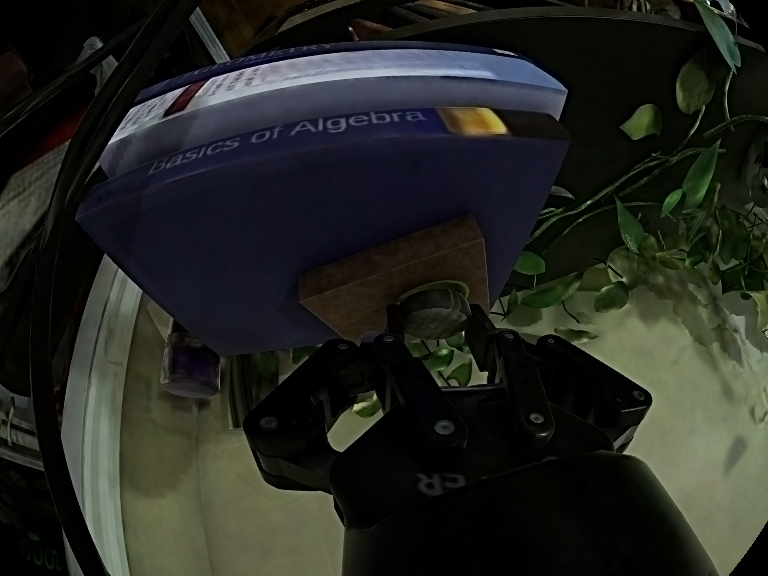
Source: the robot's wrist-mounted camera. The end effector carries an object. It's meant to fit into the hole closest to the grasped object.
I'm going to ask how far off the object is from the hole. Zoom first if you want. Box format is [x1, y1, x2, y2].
[370, 210, 520, 360]
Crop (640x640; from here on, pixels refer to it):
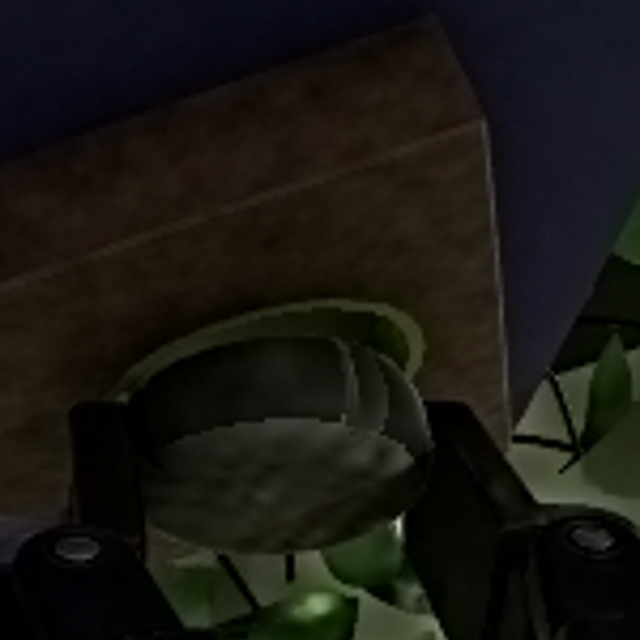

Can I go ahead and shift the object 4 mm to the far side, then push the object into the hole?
Not yet. Tilt the object's back end 8.1 degrees right and 7.2 degrees to the far side, pivoting on its leading end. Then make that move, and slide it straight in.

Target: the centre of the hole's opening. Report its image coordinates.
(263, 390)

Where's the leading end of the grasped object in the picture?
(265, 402)

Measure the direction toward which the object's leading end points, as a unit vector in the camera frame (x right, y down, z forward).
[0.00, -0.79, 0.62]

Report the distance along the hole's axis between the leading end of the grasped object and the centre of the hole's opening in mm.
4 mm

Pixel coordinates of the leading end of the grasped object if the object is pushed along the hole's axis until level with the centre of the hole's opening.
(258, 376)
